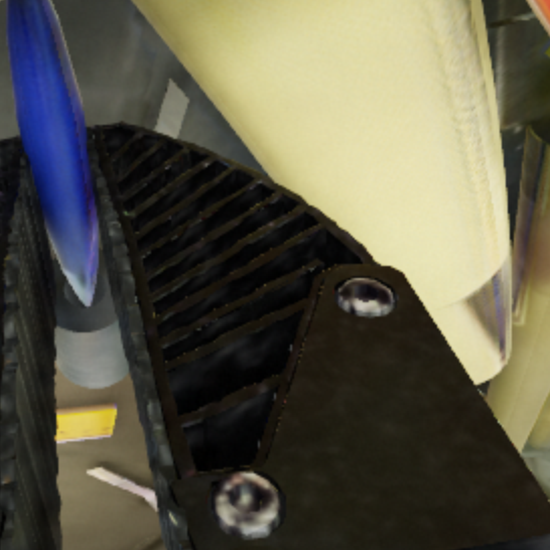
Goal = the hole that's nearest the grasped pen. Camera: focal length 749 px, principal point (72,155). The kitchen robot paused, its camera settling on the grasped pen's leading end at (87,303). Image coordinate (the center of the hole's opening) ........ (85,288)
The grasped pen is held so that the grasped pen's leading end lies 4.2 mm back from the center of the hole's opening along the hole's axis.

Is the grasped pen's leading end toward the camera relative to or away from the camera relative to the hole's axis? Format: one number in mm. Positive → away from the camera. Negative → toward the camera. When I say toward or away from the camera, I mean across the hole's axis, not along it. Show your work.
Leading end at (87,303), hole at (85,288)
Gap along the axis ≈ 4.2 mm
Pushed straight in, it lands at (89,313)
Its miss has a component of 25.4 px toward the camera
Scale that way ≈ 4.39 px/mm
Offset = 25.4 / 4.39 = 5.8 mm
Answer: -5.8
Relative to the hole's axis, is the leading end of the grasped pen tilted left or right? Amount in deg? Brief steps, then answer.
Leading end at (87,303)
50 mm back along its center line: (58,153)
If it were straight, that would be at (60,148)
The difference has a component of 2.0 px left
At about 6.81 px/mm, that's 2.0 / 6.81 = 0.3 mm
Its back end leans asin(0.3 / 50) = 0° that way
Answer: 0°
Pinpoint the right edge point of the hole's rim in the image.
(106,284)
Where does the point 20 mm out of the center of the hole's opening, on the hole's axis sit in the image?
(76,237)
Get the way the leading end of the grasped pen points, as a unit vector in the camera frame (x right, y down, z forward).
[0.10, 0.60, 0.79]
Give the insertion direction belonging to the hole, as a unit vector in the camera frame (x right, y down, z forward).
[0.10, 0.61, 0.78]
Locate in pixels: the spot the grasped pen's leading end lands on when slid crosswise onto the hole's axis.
(83,278)
